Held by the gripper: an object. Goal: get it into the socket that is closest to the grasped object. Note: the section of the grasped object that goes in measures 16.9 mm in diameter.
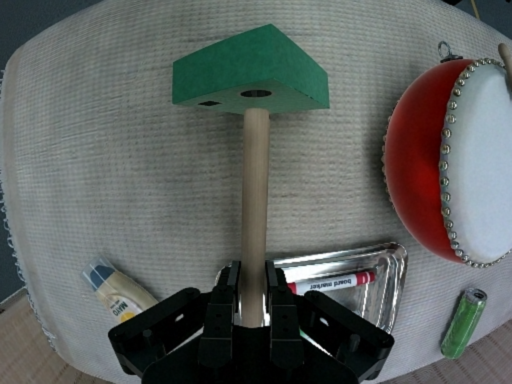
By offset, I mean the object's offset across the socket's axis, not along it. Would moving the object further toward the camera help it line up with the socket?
No
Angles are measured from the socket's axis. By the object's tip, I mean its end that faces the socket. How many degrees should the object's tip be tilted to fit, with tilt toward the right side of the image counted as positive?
-3°
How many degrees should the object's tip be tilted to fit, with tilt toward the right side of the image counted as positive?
-3°
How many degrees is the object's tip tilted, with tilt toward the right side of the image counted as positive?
3°
